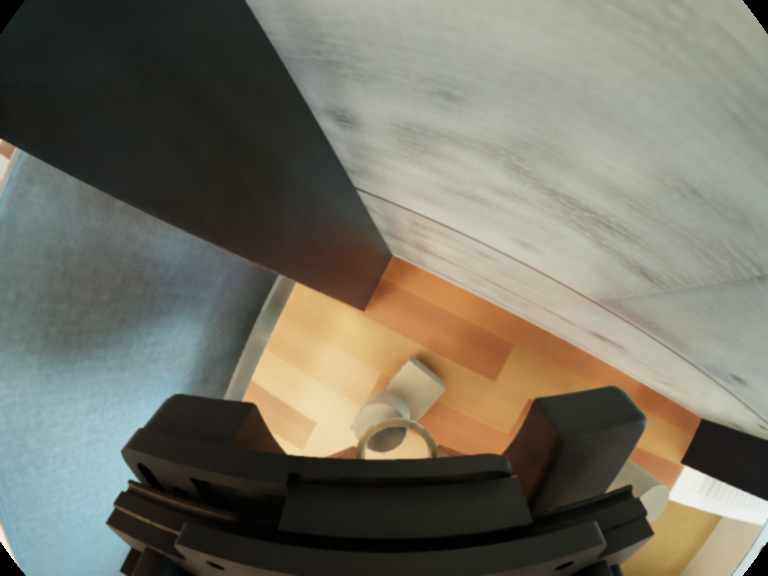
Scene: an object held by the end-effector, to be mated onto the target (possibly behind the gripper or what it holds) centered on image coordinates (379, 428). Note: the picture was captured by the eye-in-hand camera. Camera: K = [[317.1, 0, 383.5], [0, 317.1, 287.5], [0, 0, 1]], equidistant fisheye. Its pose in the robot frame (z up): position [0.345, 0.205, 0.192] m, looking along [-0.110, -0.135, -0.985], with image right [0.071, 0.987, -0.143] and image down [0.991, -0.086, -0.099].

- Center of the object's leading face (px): (396, 454)
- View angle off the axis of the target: 22°
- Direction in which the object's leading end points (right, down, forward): [0.04, 0.34, 0.94]
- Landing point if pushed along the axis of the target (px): (397, 450)
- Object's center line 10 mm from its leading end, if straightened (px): (394, 462)
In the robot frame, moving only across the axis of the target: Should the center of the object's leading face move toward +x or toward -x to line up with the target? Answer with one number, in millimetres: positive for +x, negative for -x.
-13.1
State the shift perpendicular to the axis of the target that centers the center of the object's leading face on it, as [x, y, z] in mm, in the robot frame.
[-13.1, -8.9, 0.0]
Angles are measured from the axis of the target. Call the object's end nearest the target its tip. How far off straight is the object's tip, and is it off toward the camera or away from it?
15°, away from the camera
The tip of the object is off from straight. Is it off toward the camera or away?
away
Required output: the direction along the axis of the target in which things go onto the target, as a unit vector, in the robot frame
[0.00, 0.00, -1.00]
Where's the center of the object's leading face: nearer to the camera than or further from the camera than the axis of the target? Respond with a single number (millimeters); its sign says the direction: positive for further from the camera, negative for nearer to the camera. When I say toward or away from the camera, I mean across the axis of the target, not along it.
8.8
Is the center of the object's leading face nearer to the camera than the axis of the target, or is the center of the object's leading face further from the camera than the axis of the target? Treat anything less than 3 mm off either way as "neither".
Further
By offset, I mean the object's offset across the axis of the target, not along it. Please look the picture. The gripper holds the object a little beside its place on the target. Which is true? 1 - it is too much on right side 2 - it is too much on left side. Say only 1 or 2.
1
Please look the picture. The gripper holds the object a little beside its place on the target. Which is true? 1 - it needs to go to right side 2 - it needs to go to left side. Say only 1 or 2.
2
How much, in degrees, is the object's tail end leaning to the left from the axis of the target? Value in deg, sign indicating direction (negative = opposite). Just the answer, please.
-1
